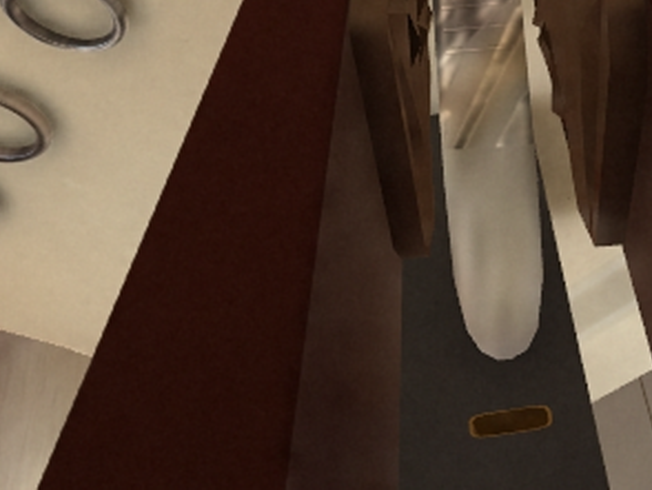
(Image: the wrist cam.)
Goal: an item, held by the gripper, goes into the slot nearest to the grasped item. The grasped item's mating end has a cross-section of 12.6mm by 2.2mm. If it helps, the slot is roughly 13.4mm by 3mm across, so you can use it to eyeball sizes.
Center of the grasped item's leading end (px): (504, 355)
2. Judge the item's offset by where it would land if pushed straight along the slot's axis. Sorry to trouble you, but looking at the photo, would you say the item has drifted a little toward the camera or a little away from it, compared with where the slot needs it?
toward
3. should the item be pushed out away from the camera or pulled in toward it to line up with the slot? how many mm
pushed out away from the camera, 2.9 mm
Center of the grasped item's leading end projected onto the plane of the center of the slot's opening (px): (529, 434)
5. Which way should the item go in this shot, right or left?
It should go left.
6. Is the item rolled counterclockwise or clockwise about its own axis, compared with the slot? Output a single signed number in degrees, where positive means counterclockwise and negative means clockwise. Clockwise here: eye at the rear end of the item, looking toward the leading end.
-3
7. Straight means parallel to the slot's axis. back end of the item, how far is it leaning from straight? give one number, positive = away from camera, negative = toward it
+9°
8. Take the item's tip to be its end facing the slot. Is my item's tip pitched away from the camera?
No.
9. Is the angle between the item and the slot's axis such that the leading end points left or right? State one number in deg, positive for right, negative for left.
-10
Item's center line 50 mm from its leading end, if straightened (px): (438, 148)
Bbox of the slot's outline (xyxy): [472, 407, 548, 435]
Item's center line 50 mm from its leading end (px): (483, 78)
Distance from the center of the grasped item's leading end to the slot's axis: 3.8 mm
